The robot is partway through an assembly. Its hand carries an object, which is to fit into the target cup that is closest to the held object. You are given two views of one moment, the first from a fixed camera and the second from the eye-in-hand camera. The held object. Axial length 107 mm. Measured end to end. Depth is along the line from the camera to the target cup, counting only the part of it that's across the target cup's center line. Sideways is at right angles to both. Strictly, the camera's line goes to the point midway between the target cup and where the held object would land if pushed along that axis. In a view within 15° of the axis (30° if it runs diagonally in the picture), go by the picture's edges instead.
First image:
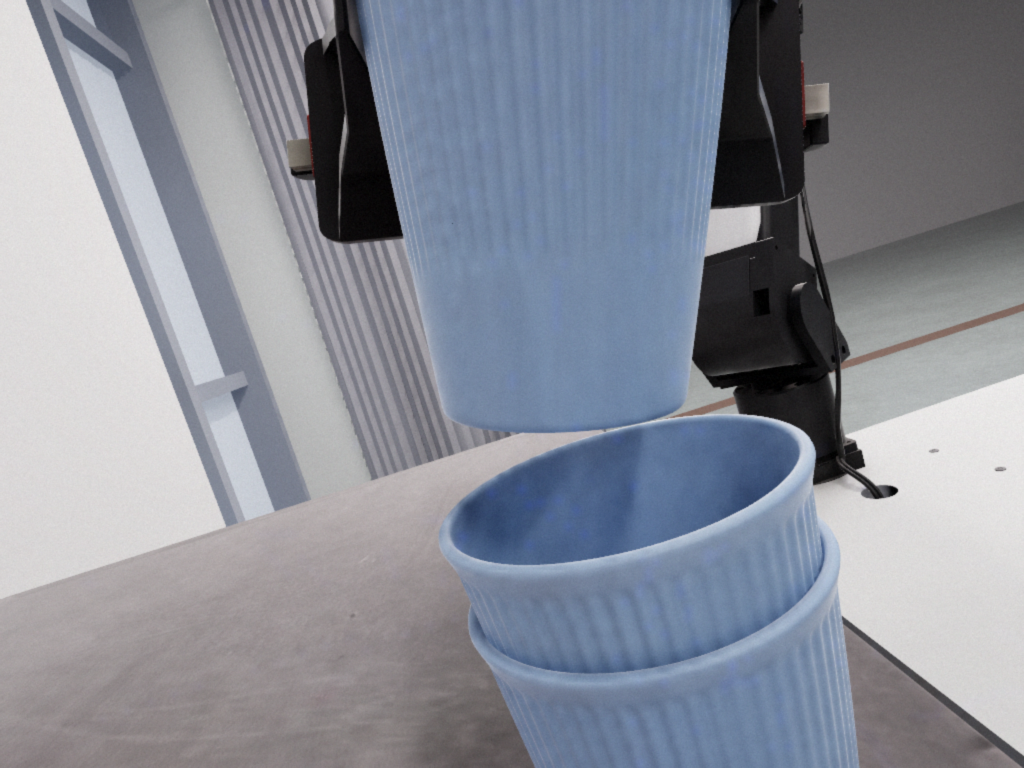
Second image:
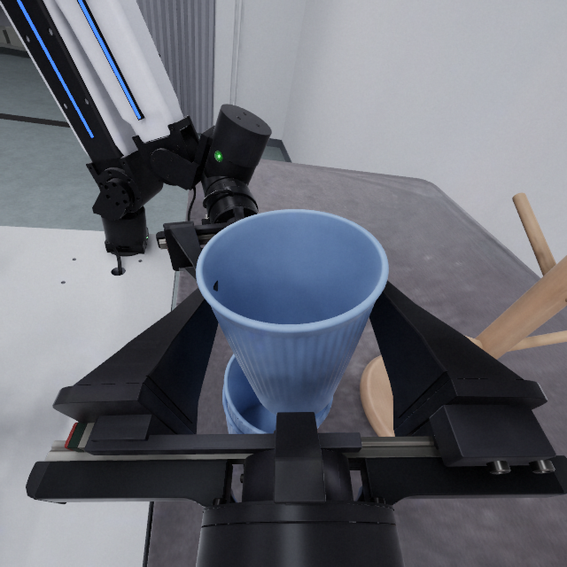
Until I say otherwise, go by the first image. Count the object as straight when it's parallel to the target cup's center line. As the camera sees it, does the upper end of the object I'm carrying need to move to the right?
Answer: No
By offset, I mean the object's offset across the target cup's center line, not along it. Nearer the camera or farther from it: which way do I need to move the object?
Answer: Nearer the camera.
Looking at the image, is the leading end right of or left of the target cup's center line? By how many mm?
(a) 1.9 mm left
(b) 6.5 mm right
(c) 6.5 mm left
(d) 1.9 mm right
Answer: c
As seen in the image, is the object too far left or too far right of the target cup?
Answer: Too far left
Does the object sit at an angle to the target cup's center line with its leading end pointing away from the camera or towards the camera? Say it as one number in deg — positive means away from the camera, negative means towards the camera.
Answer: 1
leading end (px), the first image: (563, 403)
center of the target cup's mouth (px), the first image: (614, 477)
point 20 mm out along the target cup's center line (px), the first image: (589, 392)
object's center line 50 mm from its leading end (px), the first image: (551, 181)
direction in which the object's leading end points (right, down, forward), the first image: [0.07, 0.98, 0.18]
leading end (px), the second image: (294, 378)
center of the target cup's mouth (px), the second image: (280, 379)
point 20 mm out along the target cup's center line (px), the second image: (285, 365)
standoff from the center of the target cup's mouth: 17.6 mm
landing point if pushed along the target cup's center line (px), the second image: (289, 390)
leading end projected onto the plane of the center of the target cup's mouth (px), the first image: (583, 473)
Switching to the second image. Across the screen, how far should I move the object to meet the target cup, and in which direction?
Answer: 9.2 mm to the left
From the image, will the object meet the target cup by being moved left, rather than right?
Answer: Yes
